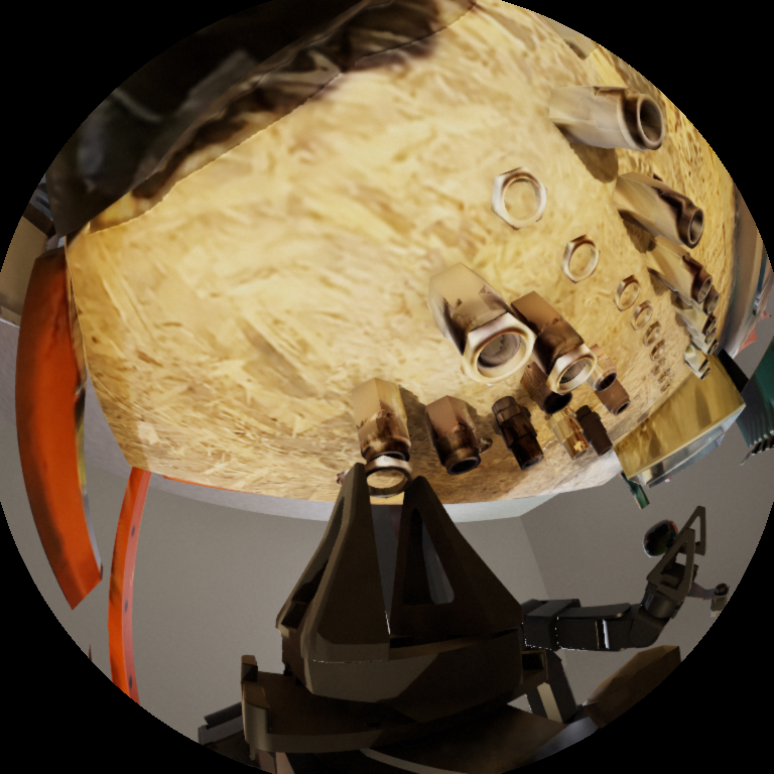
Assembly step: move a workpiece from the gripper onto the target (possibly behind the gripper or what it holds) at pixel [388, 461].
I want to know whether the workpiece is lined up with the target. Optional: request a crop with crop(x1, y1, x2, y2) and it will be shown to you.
crop(320, 430, 430, 540)
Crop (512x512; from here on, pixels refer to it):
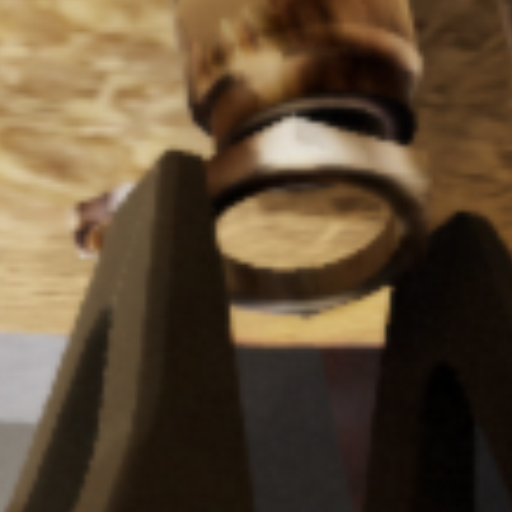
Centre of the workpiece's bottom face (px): (298, 213)
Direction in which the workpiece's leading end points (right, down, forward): [-0.12, -0.55, 0.83]
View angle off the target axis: 62 degrees
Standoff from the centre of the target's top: 7.6 mm
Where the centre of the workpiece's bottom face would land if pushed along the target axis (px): (285, 147)
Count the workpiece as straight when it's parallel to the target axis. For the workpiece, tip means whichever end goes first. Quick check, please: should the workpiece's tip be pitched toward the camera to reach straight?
Yes
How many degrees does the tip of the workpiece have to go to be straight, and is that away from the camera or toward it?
13°, toward the camera
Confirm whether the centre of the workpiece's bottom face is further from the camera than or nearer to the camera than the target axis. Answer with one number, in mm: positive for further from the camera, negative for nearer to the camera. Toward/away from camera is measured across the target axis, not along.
-0.5
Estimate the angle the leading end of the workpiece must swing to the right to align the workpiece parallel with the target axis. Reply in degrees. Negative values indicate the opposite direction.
-2
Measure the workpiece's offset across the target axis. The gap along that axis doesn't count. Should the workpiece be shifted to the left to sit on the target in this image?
No
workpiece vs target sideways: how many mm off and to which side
3.2 mm, left
